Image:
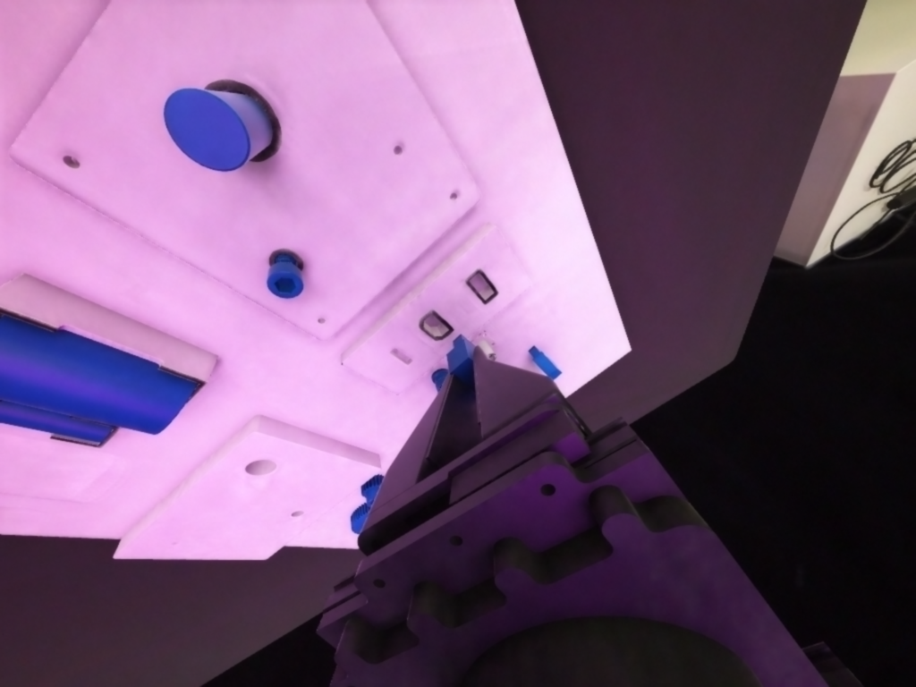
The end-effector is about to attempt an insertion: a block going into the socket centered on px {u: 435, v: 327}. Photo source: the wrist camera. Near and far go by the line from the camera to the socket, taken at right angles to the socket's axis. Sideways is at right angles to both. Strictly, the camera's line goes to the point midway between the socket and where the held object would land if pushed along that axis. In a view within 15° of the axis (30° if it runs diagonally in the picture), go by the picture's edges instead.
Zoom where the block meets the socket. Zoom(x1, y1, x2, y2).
zoom(410, 270, 530, 390)
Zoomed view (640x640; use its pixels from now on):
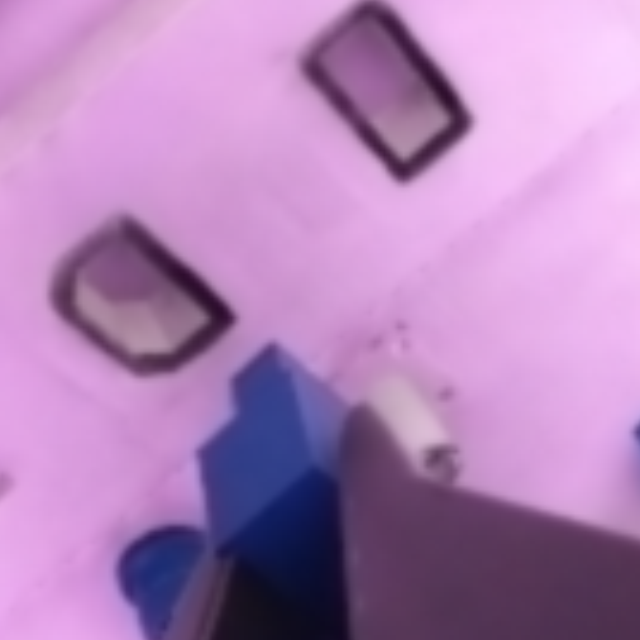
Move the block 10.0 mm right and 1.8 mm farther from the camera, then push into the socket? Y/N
No. That move goes the wrong way. Swing the block's tail end 8° right and 12° farther from the camera, pivoting on its leading end. Turn it 6° clockwise, as seen from its tail end. Move the block 10.0 mm left and 1.8 mm farther from the camera. Then push it straight in.
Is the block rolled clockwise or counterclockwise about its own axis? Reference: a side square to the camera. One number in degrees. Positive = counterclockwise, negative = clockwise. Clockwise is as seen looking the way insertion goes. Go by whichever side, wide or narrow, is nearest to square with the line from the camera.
+30
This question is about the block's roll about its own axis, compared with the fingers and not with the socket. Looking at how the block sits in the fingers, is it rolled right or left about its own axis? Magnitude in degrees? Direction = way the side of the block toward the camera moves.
5° left
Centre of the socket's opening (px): (137, 306)
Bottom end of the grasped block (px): (302, 414)
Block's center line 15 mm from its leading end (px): (326, 499)
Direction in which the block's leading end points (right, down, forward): [-0.12, -0.51, 0.85]
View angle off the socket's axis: 38°
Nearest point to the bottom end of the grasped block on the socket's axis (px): (220, 472)
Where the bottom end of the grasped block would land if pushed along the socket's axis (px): (208, 253)
